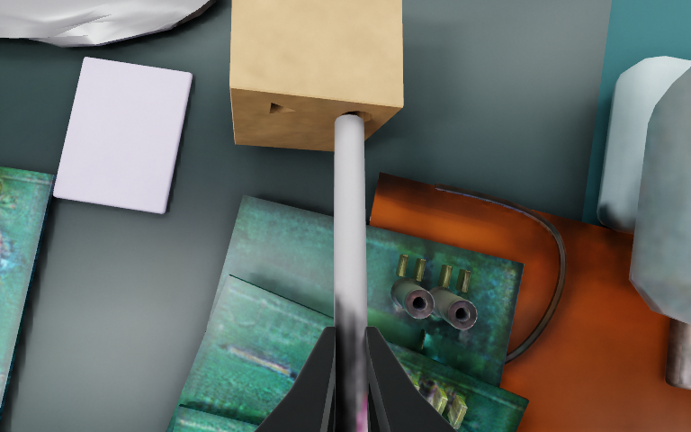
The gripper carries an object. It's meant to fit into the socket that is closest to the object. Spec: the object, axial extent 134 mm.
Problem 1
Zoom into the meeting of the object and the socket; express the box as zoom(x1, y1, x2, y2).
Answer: zoom(260, 70, 410, 220)
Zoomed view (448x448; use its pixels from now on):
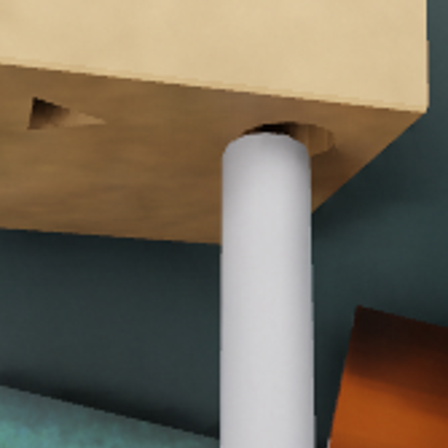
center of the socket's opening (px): (287, 141)
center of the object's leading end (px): (265, 151)
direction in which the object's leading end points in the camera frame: [0.00, -0.97, 0.23]
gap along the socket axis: 1.9 mm
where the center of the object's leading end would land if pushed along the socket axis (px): (265, 135)
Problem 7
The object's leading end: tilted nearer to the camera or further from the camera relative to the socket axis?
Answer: further
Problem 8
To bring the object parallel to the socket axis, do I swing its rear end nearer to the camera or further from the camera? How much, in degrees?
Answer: 9° further
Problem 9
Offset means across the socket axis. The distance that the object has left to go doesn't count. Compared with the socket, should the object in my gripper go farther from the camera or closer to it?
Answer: It should go farther from the camera.
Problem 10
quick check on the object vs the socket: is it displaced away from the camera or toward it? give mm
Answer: toward the camera, 1.8 mm
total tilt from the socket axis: 9°
